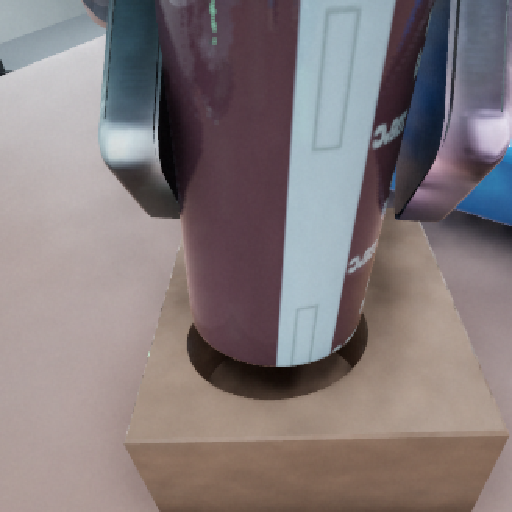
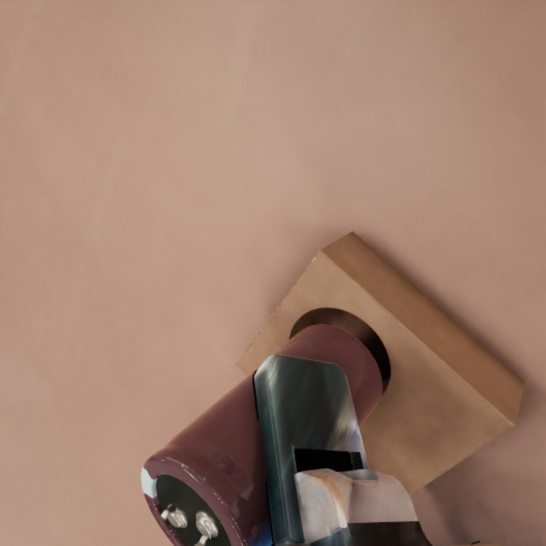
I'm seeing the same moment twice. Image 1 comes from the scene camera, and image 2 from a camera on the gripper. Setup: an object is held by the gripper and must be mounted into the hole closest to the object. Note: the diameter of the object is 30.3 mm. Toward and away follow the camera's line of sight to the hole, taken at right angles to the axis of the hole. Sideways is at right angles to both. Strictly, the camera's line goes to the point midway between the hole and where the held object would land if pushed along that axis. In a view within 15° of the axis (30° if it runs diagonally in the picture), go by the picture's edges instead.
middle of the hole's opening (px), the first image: (275, 331)
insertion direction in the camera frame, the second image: [0.53, -0.30, 0.80]
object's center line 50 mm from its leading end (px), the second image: (223, 487)
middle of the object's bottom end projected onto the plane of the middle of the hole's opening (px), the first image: (275, 324)
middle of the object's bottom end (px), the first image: (274, 310)
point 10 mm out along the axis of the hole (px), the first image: (270, 286)
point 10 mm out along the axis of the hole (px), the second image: (321, 375)
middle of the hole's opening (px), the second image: (336, 359)

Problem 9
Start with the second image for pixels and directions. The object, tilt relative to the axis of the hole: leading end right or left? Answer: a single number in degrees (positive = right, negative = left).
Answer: 0.6

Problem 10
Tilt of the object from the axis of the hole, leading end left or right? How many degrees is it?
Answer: right, 0.6 deg
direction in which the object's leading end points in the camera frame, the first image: [0.02, 0.68, 0.74]
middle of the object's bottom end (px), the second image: (335, 369)
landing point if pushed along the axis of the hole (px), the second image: (340, 363)
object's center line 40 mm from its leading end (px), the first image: (288, 45)

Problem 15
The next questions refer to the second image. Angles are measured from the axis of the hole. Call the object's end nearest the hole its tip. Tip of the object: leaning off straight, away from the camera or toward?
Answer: Toward
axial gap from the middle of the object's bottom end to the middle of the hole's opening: 3.6 mm
